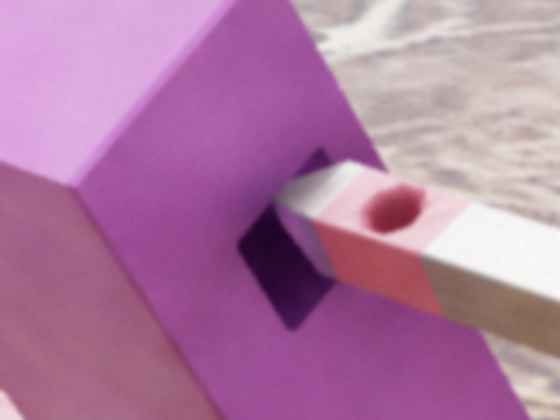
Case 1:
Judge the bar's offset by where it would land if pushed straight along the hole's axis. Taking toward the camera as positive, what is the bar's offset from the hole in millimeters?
4.5 mm

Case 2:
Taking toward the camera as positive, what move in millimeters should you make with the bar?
-4.5 mm

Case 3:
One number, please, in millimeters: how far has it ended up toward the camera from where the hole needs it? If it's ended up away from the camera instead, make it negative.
+4.5 mm

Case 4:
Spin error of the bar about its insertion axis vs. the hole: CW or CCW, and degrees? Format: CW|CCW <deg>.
CW 7

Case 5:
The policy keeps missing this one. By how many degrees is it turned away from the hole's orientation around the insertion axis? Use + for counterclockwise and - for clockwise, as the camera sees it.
-7°

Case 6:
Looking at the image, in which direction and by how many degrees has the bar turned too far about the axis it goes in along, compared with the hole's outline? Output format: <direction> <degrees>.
clockwise 7

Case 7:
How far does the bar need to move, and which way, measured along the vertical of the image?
2.6 mm toward the bottom

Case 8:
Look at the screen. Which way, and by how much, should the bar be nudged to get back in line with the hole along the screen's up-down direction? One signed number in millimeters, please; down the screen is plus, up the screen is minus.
+2.6 mm
